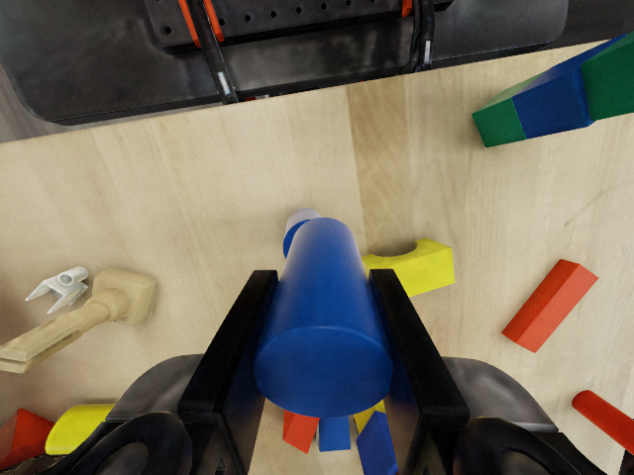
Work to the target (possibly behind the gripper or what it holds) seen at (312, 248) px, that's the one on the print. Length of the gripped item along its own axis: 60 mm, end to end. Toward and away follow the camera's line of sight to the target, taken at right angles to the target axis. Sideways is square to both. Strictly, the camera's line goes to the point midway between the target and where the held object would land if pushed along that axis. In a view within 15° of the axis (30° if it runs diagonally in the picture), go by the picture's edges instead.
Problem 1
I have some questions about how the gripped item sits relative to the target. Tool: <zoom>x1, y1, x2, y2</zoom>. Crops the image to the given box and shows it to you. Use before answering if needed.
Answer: <zoom>170, 80, 480, 390</zoom>
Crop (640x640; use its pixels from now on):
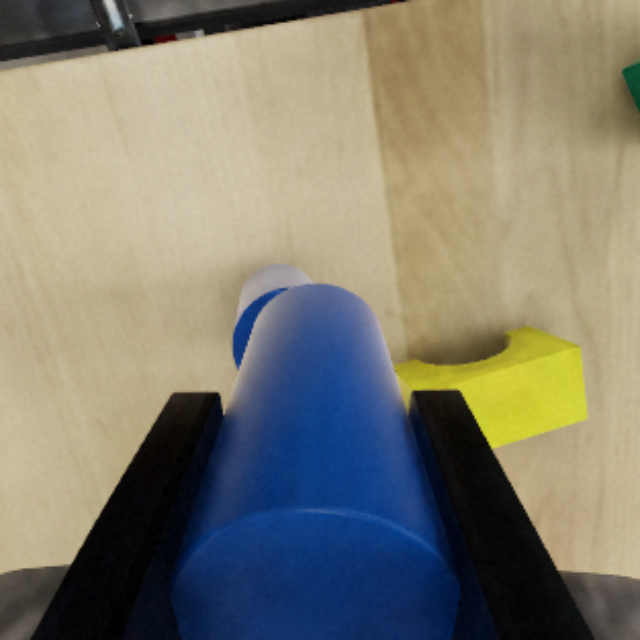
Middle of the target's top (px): x=292, y=346
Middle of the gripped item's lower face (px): x=316, y=344
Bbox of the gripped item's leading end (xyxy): [252, 282, 382, 398]
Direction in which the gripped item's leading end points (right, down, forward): [0.03, -0.41, 0.91]
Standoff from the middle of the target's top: 0.0089 m
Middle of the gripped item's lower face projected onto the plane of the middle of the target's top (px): x=311, y=334

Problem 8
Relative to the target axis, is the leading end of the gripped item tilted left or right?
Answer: Right

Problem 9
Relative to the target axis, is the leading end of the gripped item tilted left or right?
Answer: Right

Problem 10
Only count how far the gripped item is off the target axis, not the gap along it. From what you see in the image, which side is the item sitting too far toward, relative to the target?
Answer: The right

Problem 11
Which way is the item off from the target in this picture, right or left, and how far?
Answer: Right, 5.6 mm

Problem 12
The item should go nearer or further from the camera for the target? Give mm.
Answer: Further, 1.2 mm.

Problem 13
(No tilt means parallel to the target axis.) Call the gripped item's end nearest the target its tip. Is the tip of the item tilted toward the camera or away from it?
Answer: toward

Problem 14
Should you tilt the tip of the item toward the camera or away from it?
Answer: away
